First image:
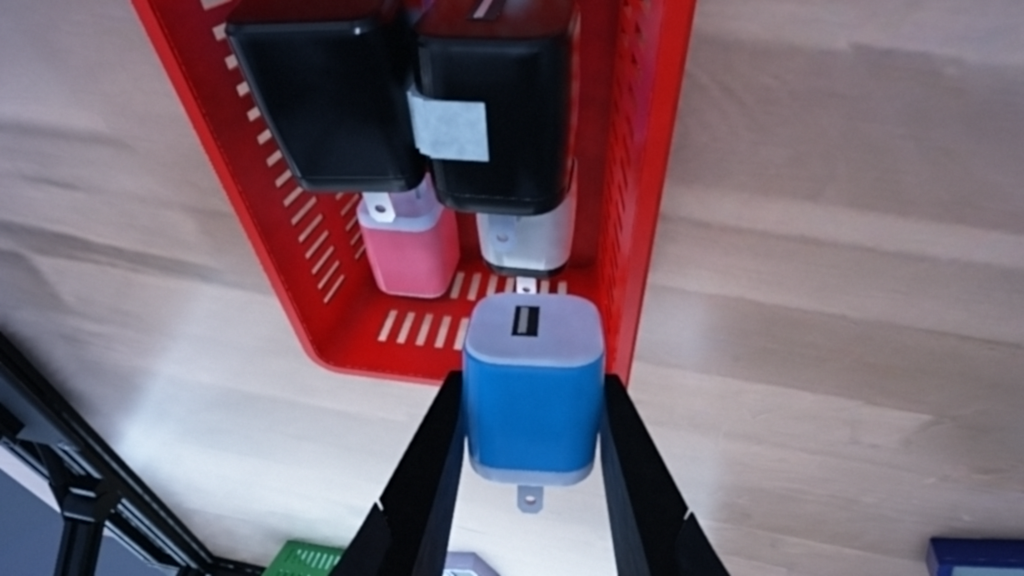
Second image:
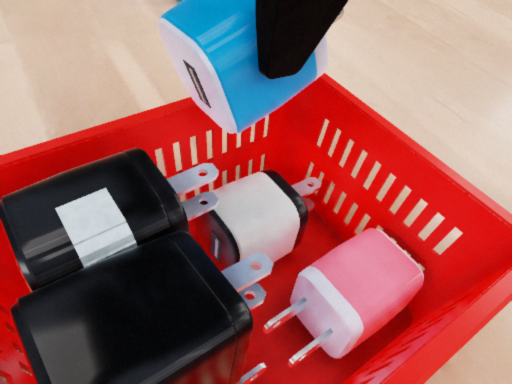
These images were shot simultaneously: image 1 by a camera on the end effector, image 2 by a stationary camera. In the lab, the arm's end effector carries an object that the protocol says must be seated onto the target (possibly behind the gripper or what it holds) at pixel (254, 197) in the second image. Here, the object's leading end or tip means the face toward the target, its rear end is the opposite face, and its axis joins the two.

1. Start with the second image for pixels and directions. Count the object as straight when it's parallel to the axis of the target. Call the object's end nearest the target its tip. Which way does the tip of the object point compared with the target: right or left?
Right
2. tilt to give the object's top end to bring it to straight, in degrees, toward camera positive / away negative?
-7°
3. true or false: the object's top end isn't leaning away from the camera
true
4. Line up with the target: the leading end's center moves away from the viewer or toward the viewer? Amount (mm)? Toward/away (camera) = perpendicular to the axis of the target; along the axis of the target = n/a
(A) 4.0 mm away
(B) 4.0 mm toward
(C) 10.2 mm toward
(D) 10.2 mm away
C
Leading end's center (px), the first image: [536, 347]
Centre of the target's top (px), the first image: [519, 242]
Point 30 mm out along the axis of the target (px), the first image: [500, 316]
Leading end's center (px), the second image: [257, 92]
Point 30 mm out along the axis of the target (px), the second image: [265, 131]
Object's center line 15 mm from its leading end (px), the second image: [246, 50]
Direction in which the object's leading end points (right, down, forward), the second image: [0.20, 0.59, 0.78]
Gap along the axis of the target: 35.9 mm
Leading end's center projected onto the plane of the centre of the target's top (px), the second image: [246, 175]
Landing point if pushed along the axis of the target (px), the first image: [554, 254]
